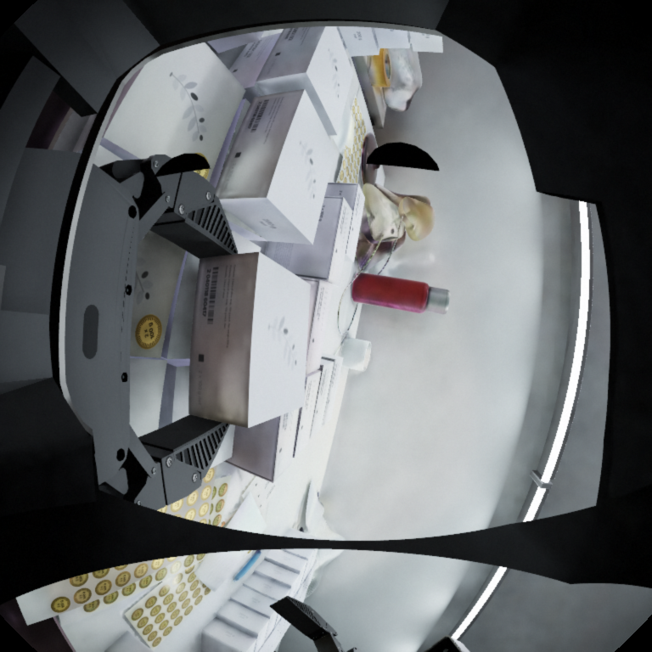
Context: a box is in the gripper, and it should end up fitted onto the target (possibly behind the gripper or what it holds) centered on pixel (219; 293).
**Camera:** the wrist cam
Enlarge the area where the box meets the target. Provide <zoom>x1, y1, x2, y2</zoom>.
<zoom>60, 130, 410, 480</zoom>
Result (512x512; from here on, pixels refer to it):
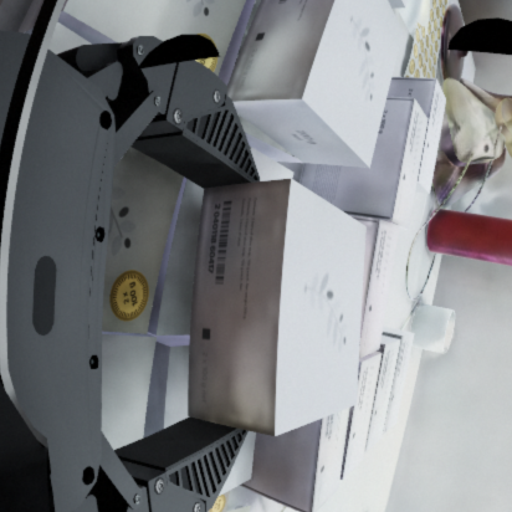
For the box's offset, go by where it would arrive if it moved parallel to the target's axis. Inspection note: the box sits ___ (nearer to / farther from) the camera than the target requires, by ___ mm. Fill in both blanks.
Farther from, 4.7 mm
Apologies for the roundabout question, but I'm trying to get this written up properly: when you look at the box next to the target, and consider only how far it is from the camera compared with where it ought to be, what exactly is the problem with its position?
It's too far from the camera
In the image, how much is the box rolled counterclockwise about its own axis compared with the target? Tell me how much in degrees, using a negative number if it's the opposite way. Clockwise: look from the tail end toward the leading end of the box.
-1
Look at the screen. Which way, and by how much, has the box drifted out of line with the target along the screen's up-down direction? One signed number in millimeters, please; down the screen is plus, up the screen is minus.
+32.6 mm
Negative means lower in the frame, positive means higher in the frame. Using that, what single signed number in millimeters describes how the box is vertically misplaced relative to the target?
-32.6 mm
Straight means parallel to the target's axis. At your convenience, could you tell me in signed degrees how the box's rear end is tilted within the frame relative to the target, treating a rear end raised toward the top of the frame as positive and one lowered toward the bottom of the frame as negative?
+9°
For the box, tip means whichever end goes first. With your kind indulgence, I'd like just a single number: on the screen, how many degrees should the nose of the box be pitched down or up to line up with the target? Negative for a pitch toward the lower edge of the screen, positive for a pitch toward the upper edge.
+9°
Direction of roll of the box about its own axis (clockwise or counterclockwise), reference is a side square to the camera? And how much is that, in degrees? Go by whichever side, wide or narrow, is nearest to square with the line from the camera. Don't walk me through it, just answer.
clockwise, 1 degree
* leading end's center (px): [248, 307]
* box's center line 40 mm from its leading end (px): [316, 310]
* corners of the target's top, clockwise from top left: [203, 117], [294, 172], [260, 333], [155, 336]
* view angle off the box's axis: 54 degrees
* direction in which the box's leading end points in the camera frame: [-0.95, -0.02, 0.30]
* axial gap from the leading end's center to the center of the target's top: 15.7 mm
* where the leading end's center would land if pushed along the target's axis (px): [225, 301]
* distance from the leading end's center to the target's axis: 33.0 mm
